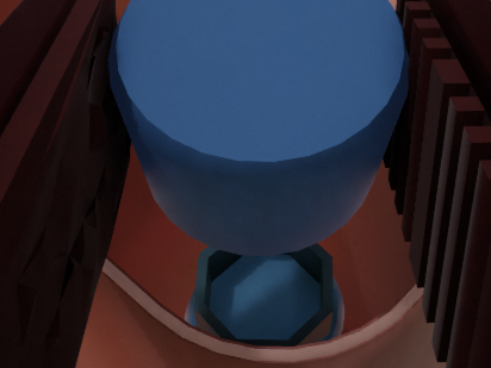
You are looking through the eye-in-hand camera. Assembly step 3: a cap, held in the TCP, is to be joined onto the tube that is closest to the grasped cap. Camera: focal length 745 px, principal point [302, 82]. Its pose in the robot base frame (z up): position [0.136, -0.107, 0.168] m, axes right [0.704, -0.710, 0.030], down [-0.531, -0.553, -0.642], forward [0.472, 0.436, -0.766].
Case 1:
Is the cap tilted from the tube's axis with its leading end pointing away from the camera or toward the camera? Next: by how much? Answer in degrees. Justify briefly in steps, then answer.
If it were straight, the cap would be seen about 34° from end-on
It's seen about 30° from end-on
Its rear end leans 34 - 30 = 4° toward the camera, so its leading end points away from the camera
Answer: 4° away
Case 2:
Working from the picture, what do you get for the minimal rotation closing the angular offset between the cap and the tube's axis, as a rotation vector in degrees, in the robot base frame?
[-3, 2, 0]
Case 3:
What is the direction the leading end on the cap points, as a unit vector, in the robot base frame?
[0.04, 0.06, -1.00]
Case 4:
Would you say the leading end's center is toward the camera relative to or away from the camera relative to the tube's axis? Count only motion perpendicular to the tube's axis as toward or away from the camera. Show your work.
Leading end at [261, 155], tube at [264, 281]
Gap along the axis ≈ 28.8 mm
Pushed straight on, it lands at [263, 269]
Its miss has a component of 12.0 px away from the camera
Scale that way ≈ 6.55 px/mm
Offset = 12.0 / 6.55 = 1.8 mm
Answer: away
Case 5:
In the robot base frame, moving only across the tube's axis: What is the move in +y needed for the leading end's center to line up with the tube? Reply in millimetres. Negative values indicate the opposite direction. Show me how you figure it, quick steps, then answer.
Move right ≈ 0.1 mm, along [0.74, -0.67, 0.00]
Move away from the camera ≈ -1.8 mm, along [0.67, 0.74, 0.00]
y: 0.1 × -0.67 + -1.8 × 0.74 = -1.4 mm
Answer: -1.4
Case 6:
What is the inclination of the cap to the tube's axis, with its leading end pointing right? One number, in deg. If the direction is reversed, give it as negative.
-1
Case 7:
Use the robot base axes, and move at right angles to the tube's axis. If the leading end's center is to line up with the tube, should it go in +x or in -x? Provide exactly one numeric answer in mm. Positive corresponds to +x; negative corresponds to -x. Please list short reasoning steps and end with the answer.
Move right ≈ 0.1 mm, along [0.74, -0.67, 0.00]
Move away from the camera ≈ -1.8 mm, along [0.67, 0.74, 0.00]
x: 0.1 × 0.74 + -1.8 × 0.67 = -1.1 mm
Answer: -1.1
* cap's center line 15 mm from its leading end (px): [261, 76]
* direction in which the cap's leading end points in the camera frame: [-0.05, 0.59, 0.81]
